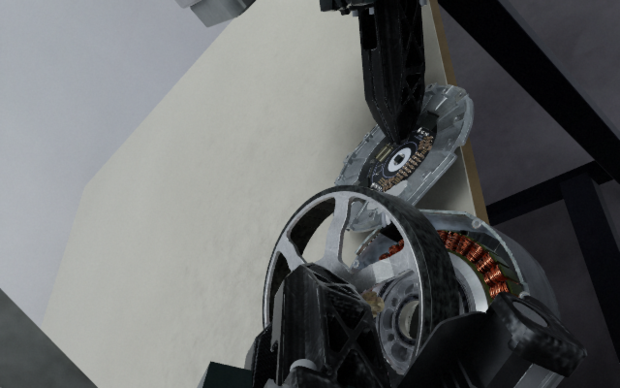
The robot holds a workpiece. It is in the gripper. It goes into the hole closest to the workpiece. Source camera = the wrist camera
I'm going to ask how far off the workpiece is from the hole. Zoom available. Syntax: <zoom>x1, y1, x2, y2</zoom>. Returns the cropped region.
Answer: <zoom>370, 260, 470, 360</zoom>
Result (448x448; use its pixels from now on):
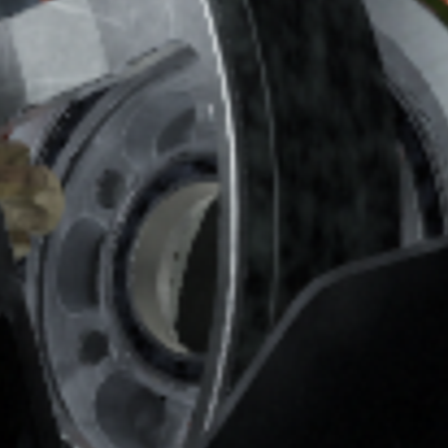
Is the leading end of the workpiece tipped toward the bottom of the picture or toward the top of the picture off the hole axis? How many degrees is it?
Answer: Up, 11°
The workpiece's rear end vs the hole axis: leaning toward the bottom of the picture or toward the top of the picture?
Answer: Down
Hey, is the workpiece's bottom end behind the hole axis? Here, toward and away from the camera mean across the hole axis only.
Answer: Yes
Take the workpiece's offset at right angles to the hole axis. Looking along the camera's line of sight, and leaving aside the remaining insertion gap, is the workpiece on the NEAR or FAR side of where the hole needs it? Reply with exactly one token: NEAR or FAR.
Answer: FAR
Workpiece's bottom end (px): (38, 200)
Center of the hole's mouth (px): (198, 266)
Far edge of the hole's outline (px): (135, 245)
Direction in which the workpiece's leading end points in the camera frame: [0.76, 0.18, 0.63]
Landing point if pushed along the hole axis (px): (150, 238)
